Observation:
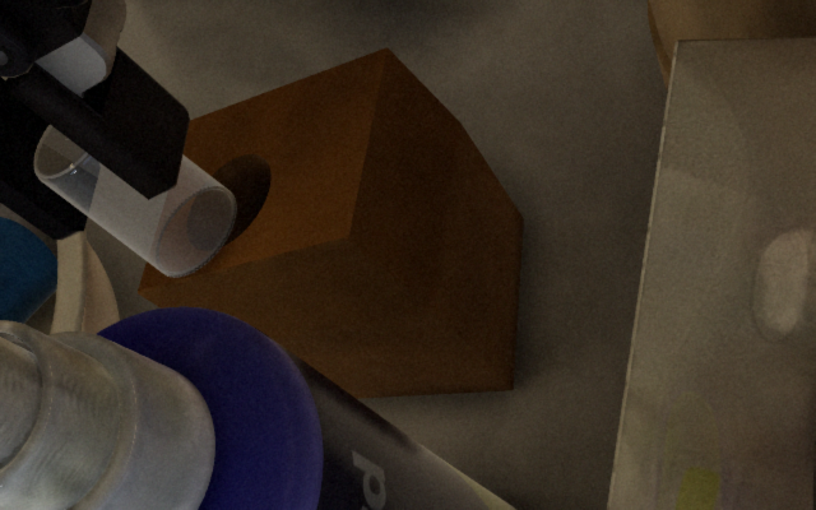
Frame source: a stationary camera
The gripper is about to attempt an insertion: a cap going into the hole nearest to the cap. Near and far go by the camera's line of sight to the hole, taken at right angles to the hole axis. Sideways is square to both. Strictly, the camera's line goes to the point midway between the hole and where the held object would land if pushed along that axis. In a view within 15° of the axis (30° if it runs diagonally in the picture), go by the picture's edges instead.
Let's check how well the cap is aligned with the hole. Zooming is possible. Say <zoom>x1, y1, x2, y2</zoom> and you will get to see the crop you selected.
<zoom>10, 140, 270, 400</zoom>
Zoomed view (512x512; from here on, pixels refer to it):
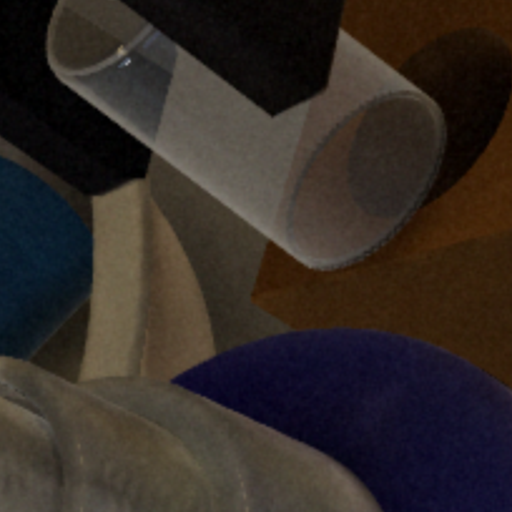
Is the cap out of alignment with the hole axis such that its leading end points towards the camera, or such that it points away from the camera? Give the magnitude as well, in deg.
1 degree away
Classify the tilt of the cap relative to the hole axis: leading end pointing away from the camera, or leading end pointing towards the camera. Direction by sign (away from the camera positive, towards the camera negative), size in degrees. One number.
1
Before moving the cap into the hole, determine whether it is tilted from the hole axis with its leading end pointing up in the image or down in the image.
down
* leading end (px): (365, 179)
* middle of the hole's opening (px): (428, 120)
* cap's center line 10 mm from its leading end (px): (302, 131)
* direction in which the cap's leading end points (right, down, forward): [0.55, 0.50, 0.67]
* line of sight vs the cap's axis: 57 degrees
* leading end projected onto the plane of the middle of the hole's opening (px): (379, 189)
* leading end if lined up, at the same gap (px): (415, 110)
